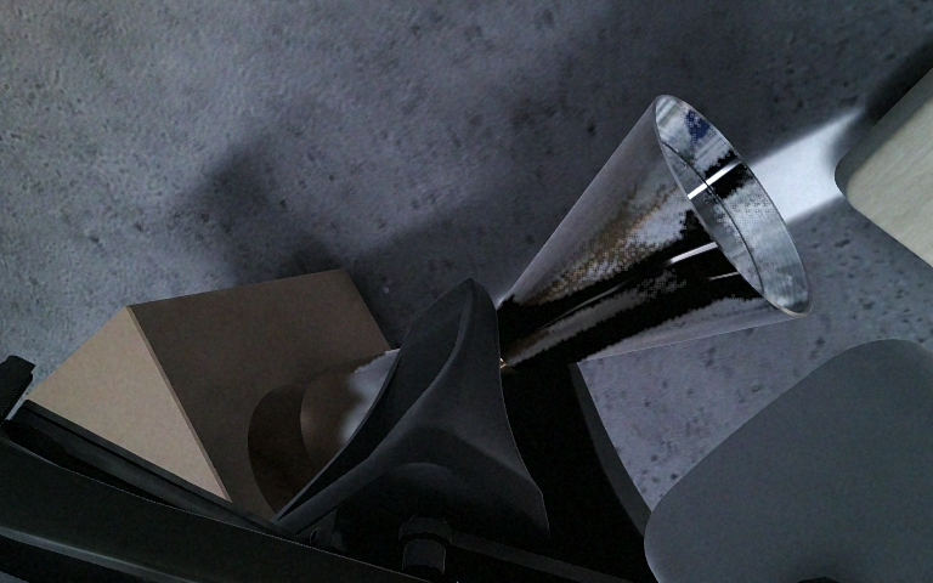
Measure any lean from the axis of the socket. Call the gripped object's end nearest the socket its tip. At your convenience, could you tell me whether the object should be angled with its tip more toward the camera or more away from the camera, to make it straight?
Toward

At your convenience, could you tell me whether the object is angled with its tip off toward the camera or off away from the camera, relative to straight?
Away

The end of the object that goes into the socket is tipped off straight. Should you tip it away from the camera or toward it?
toward

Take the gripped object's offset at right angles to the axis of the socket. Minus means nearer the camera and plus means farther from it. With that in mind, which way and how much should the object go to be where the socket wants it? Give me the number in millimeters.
-15.4 mm

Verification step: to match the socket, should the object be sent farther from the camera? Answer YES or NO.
NO

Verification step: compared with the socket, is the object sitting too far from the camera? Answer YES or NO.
YES
